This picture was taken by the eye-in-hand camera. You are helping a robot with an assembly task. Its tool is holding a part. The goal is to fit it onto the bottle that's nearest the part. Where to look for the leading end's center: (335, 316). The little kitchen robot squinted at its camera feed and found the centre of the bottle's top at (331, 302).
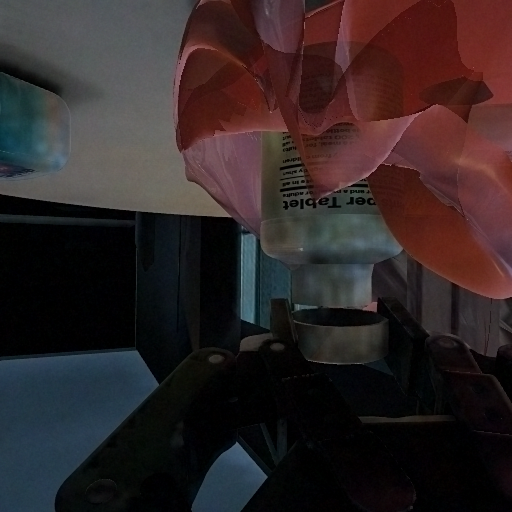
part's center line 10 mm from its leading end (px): (335, 341)
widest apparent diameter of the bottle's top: 79 px
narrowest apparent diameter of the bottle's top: 7 px
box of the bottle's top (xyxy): [292, 299, 371, 306]
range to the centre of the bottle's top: 16.6 cm
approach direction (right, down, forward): [0.00, -1.00, 0.02]
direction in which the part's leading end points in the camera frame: [-0.01, -1.00, -0.05]
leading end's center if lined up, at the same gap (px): (331, 315)
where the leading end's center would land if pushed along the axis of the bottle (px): (335, 303)
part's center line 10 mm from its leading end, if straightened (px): (335, 342)
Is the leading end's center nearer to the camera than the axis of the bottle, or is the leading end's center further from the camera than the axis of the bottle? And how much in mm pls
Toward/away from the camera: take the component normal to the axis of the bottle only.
Unclear from this view: probably between 14.0 mm nearer and 4.0 mm further. I'd look again from closer, or from another side.
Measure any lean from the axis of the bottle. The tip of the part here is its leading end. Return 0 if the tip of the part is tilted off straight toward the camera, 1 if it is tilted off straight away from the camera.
0
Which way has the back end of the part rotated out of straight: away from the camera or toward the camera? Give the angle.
Away from the camera, 4°
